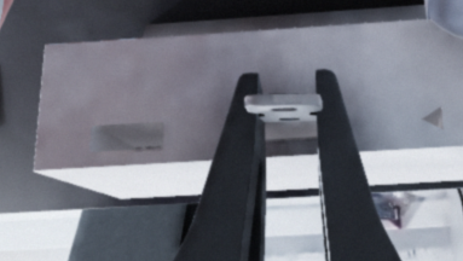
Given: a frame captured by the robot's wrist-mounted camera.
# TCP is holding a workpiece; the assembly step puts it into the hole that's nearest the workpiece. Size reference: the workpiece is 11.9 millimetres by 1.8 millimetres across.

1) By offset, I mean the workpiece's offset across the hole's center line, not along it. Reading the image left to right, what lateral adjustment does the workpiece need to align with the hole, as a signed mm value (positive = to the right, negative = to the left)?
-3 mm
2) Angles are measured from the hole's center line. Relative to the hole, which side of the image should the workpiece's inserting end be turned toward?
Right
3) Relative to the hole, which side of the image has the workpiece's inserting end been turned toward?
Left
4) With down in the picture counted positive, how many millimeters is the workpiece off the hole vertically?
-1 mm
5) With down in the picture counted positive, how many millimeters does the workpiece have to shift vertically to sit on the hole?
1 mm
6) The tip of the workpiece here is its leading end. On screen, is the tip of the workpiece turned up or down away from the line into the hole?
up
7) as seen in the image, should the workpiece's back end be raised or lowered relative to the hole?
it should be raised.
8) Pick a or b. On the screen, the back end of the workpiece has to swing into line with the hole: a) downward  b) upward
b
